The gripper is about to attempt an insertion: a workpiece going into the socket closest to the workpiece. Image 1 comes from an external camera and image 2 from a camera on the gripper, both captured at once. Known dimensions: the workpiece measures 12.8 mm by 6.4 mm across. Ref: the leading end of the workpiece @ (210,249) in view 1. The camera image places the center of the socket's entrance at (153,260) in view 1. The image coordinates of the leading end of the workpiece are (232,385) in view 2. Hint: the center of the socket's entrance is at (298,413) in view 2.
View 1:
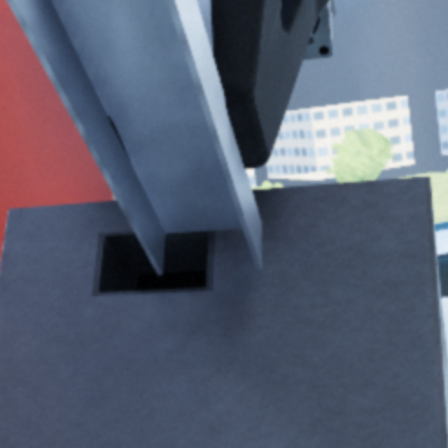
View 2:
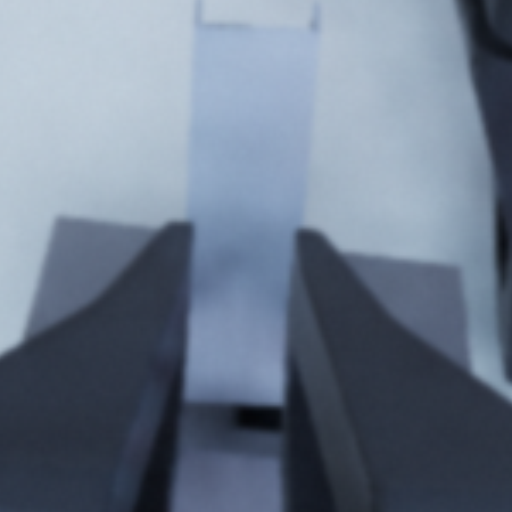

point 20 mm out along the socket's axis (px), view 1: (96,192)
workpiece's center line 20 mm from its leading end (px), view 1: (173,160)
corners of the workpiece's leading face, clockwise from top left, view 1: (161,229), (261,223), (261,269), (158,275)
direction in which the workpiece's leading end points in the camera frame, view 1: [0.22, 0.49, 0.84]
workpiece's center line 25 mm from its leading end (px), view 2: (244,217)
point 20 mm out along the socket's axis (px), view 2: (322,276)
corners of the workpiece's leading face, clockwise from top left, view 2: (181,364), (286,371), (286,406), (177,400)
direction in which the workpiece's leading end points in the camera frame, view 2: [-0.03, 0.83, 0.56]
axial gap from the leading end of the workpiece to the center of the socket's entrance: 2.9 mm
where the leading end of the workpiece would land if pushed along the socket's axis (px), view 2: (230,404)
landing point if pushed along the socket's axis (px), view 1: (215,258)

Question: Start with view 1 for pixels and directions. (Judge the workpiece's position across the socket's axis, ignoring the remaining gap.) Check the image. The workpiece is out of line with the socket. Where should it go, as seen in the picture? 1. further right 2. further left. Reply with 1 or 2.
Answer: 2

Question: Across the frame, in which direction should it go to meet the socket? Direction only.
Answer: left

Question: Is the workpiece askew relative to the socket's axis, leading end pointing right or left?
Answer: left

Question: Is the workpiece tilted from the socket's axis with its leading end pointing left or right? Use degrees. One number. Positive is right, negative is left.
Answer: -4

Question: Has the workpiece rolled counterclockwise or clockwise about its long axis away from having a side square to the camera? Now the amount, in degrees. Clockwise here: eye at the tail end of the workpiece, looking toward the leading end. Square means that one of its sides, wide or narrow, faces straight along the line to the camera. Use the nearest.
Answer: 22° clockwise

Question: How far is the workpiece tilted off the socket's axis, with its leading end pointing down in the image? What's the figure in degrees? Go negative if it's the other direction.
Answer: 4

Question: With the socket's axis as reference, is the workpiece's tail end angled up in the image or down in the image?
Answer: up
